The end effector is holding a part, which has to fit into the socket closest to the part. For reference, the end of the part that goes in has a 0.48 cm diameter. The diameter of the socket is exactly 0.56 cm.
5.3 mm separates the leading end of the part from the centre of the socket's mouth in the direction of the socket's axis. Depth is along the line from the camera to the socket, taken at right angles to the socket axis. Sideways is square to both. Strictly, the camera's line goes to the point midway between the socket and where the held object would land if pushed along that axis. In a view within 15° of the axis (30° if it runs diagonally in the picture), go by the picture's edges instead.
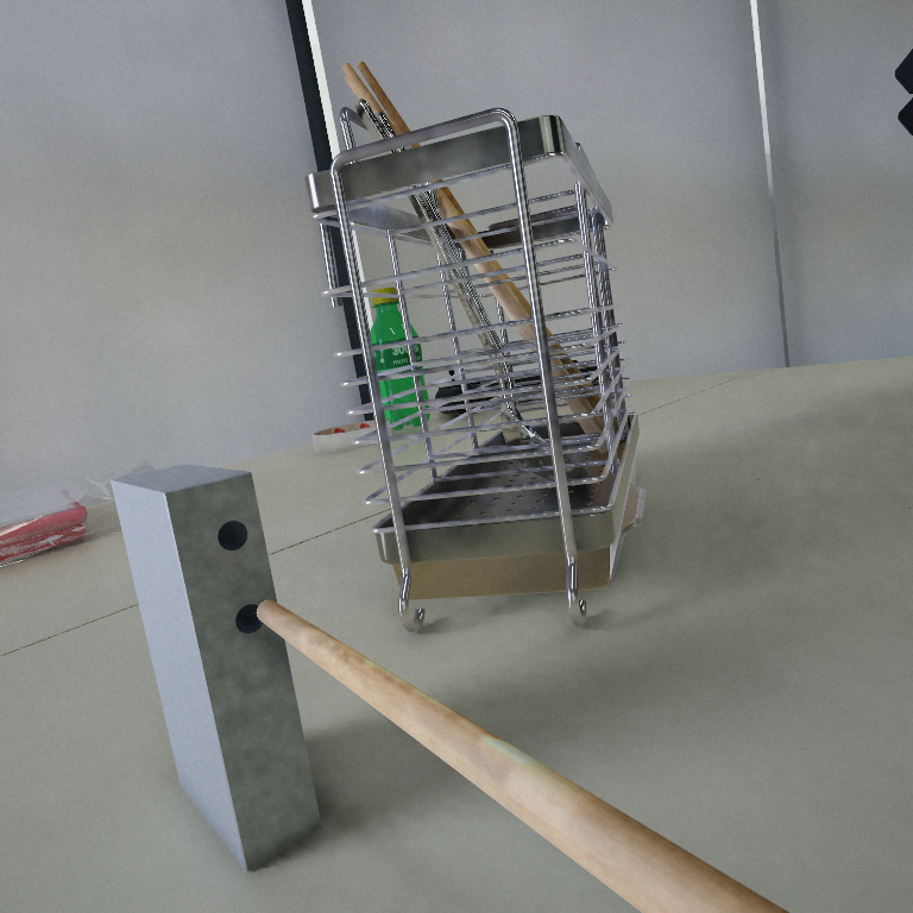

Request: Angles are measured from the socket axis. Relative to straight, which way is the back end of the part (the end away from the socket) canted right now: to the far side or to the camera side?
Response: Far side

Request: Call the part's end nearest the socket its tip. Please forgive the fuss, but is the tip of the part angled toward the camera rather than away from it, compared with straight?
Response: Yes

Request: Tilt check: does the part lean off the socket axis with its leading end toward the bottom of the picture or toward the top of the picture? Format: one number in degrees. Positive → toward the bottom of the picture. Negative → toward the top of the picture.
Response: -4
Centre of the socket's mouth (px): [250, 618]
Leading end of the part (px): [266, 610]
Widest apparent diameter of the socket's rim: 31 px
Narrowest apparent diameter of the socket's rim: 27 px
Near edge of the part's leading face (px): [257, 605]
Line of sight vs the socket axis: 25°
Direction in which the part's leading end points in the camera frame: [-0.65, -0.14, 0.74]
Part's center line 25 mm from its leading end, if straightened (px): [329, 641]
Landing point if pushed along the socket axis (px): [255, 604]
